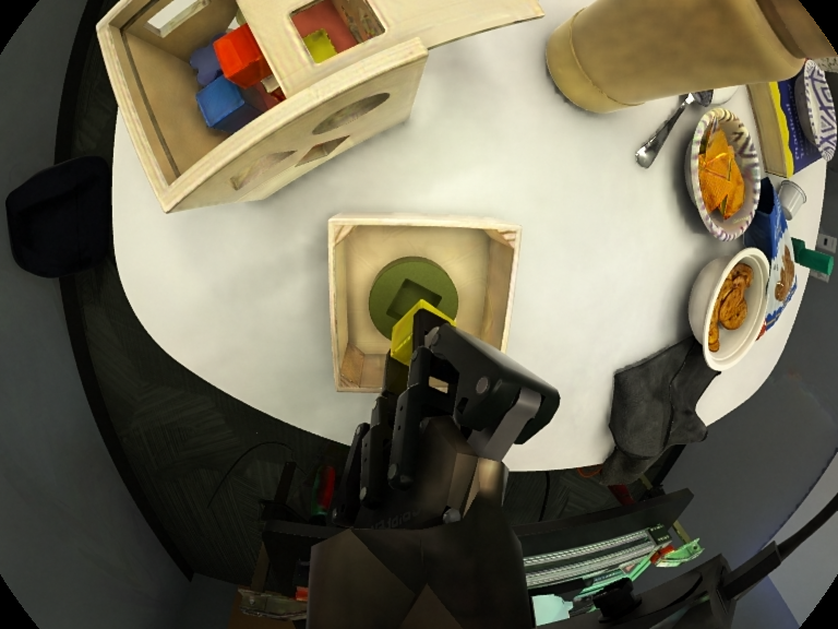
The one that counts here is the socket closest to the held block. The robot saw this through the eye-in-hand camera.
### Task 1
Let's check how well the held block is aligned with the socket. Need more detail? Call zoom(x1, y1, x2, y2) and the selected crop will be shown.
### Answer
zoom(330, 210, 500, 380)
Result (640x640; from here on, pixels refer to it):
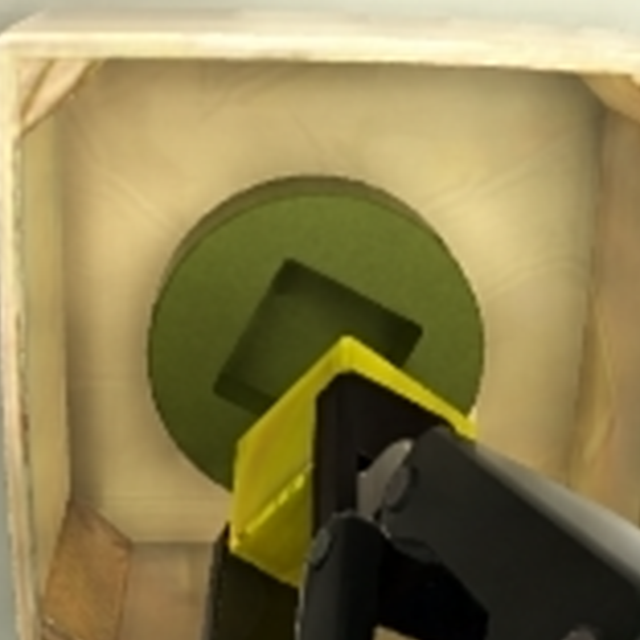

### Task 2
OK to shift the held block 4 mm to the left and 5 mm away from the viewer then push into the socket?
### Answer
Not yet. Tilt the held block's back end 7.0° to the right and 13.3° toward the viewer, pivoting on its leading end. Roll it 10.0° anticlockwise, as seen from its back end. Then make that move, and slide it straight in.
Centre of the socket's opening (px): (317, 360)
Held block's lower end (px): (356, 433)
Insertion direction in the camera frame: [-0.08, -0.36, 0.93]
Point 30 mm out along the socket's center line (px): (328, 411)
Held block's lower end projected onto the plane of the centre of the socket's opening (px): (330, 334)
